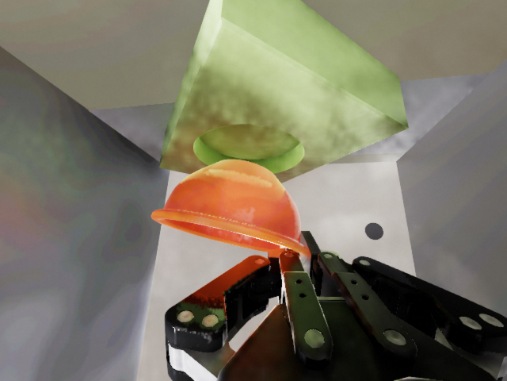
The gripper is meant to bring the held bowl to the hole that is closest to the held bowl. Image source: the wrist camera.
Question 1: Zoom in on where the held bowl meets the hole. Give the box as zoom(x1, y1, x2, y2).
zoom(110, 40, 340, 270)
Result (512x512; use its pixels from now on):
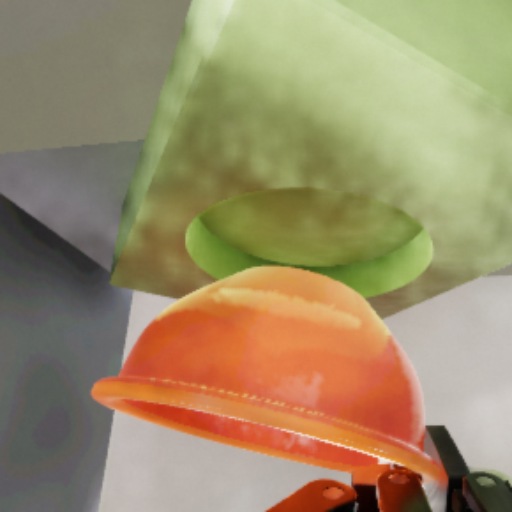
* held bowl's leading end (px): [303, 299]
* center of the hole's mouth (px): [309, 258]
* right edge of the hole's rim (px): [428, 264]
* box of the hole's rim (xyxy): [185, 187, 433, 301]
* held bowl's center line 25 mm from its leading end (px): [286, 365]
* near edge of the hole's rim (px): [313, 187]
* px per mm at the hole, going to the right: 3.0
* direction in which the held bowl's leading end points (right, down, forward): [0.22, -0.92, 0.32]
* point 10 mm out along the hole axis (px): [308, 286]
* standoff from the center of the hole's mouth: 8.8 mm
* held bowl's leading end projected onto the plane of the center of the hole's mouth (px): [304, 276]

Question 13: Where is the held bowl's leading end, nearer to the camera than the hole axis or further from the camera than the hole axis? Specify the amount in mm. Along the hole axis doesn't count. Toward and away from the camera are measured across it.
further, 15.0 mm

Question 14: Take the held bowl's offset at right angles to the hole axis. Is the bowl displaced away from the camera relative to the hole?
Yes

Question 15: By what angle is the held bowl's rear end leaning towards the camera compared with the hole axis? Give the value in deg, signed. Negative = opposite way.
1

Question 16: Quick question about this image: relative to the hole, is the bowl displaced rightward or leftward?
It's displaced leftward.

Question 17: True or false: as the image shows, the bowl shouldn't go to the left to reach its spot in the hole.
True

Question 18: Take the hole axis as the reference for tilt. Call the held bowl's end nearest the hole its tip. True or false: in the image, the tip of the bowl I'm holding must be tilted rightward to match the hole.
False

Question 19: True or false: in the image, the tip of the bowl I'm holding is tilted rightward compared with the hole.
True
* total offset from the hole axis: 15.1 mm
